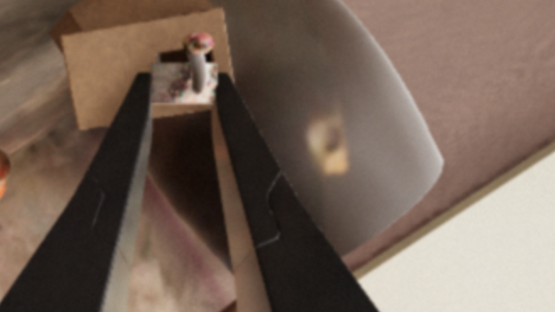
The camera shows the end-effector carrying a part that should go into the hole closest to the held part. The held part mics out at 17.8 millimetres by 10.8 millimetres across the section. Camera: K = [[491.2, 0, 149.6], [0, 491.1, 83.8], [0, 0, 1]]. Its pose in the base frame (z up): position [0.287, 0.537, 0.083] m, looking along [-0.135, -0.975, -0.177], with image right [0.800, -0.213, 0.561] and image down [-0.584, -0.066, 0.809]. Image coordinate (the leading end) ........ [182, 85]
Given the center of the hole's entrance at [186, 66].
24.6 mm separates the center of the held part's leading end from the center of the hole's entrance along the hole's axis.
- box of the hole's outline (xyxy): [155, 44, 217, 88]
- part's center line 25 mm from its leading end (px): [188, 77]
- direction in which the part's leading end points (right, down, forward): [0.01, 0.08, 1.00]
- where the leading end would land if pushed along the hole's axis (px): [182, 75]
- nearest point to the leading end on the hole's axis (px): [187, 75]

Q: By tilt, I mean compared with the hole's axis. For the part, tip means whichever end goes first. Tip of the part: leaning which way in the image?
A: Left

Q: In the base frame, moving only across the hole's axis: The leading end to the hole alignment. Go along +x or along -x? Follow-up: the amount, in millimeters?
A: 3 mm +x

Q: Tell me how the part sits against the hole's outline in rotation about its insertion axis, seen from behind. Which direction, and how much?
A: Clockwise, 9.9 degrees

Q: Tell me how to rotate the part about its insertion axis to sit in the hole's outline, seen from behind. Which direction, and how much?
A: Counterclockwise, 9.9 degrees

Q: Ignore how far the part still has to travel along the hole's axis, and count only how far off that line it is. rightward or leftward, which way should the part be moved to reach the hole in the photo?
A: rightward

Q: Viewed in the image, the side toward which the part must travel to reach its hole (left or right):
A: Right

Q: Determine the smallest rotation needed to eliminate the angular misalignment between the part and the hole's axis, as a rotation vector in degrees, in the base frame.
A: [8, -3, 10]

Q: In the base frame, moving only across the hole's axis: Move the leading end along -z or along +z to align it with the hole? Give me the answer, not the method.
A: -z

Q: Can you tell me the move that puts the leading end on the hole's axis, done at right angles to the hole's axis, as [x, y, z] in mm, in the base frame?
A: [2.9, 0.4, -1.5]

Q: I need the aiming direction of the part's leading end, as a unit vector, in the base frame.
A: [-0.17, -0.98, -0.11]

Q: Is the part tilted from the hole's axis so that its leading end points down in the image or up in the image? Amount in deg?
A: 12.7 degrees down

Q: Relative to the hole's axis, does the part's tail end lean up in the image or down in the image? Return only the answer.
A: up

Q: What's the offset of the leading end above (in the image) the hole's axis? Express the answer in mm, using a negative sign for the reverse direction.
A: -3

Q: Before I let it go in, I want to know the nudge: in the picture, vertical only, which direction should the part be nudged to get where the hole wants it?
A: Up
